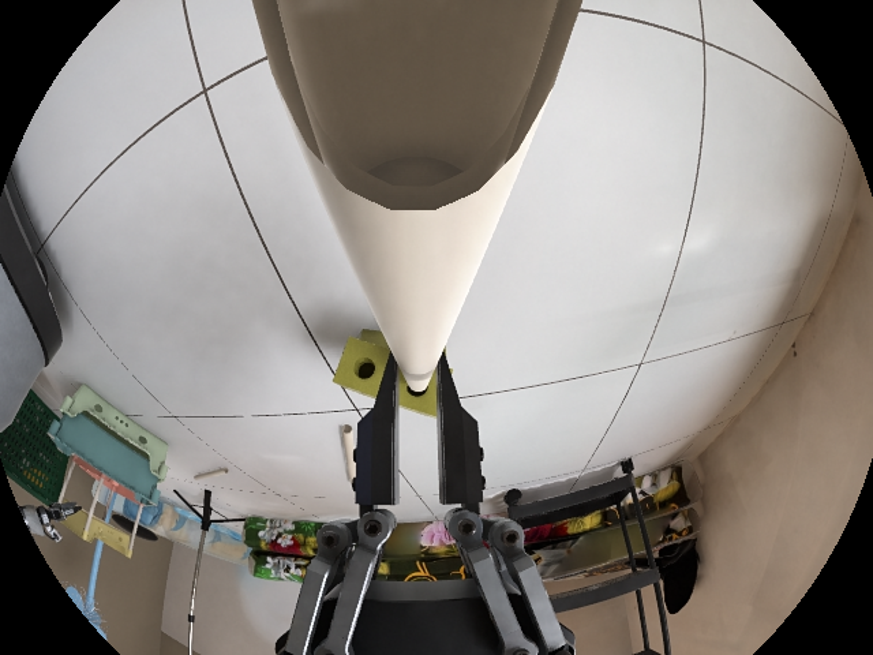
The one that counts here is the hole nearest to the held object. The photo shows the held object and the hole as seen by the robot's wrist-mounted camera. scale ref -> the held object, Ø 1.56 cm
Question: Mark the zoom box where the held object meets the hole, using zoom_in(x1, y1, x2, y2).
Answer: zoom_in(370, 300, 510, 440)
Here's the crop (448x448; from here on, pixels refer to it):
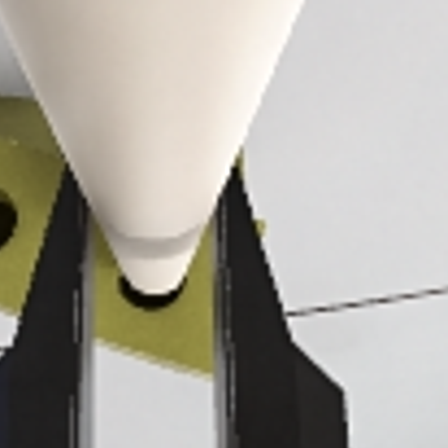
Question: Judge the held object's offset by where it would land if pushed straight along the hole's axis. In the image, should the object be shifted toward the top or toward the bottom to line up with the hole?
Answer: Toward the bottom
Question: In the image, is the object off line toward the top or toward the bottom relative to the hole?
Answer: Toward the top
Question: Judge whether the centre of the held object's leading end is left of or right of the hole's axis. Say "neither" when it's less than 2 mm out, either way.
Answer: neither
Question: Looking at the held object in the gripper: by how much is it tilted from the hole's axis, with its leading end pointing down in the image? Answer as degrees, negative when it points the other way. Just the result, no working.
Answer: -4
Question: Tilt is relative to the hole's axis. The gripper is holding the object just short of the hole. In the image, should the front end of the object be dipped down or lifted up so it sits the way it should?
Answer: down
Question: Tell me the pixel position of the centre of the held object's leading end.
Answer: x=154, y=262
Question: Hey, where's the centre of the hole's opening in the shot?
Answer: x=150, y=274
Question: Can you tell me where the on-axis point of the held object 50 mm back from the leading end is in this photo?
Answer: x=154, y=242
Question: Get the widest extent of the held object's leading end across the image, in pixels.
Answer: 65 px
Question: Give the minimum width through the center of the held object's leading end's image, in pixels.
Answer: 64 px
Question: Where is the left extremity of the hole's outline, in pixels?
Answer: x=114, y=273
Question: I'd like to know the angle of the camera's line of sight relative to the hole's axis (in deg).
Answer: 8 deg
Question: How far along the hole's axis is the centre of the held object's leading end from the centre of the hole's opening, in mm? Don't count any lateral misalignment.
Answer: Hard to tell from nearly end-on: roughly 0 to 20 mm. A side view would help.
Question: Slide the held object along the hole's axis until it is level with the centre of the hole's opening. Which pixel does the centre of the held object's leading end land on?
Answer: x=154, y=263
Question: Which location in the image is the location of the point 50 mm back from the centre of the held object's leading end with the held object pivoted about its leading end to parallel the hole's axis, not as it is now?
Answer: x=154, y=224
